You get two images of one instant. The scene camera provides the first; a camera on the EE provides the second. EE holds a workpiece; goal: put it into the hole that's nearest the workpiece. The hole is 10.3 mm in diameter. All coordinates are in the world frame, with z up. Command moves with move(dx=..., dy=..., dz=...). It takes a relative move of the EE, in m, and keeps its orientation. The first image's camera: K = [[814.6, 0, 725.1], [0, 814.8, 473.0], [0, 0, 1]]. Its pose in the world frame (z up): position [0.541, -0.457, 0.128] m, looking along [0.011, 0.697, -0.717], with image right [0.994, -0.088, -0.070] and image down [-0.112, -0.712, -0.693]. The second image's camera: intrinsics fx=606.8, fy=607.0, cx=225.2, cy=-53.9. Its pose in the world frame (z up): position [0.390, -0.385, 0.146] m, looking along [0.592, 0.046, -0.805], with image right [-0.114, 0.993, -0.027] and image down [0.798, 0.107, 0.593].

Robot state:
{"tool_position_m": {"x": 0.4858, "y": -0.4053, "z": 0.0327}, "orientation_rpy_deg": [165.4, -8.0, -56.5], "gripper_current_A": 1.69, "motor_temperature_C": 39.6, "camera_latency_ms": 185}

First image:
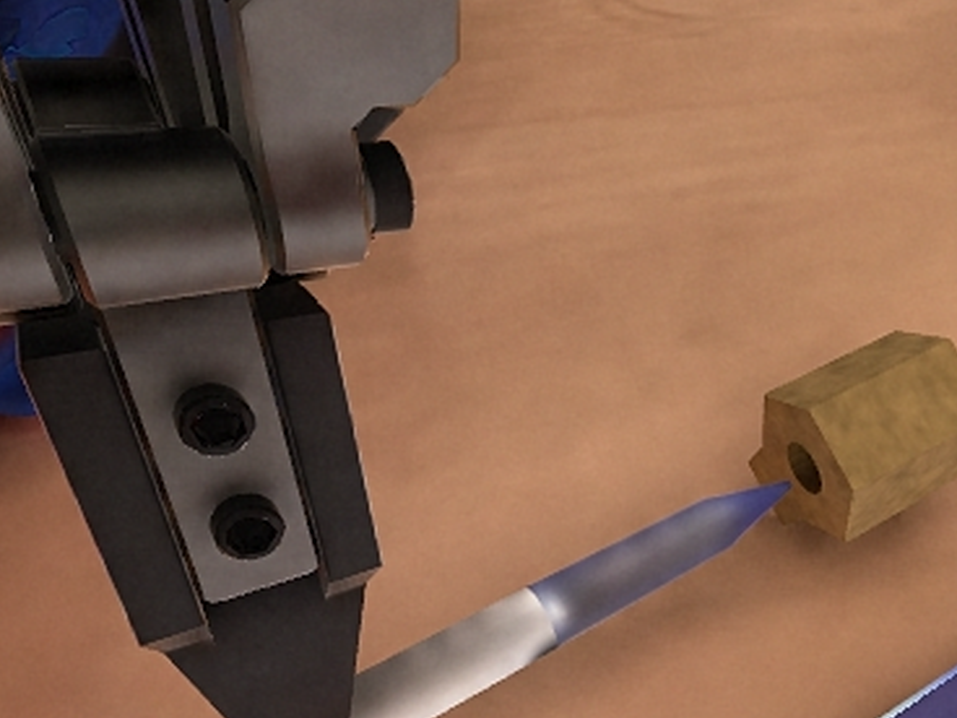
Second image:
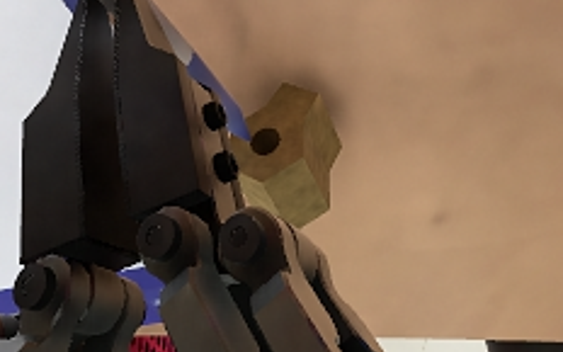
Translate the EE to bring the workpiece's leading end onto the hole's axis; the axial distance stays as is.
move(dx=-0.0016, dy=0.0031, dz=-0.0024)
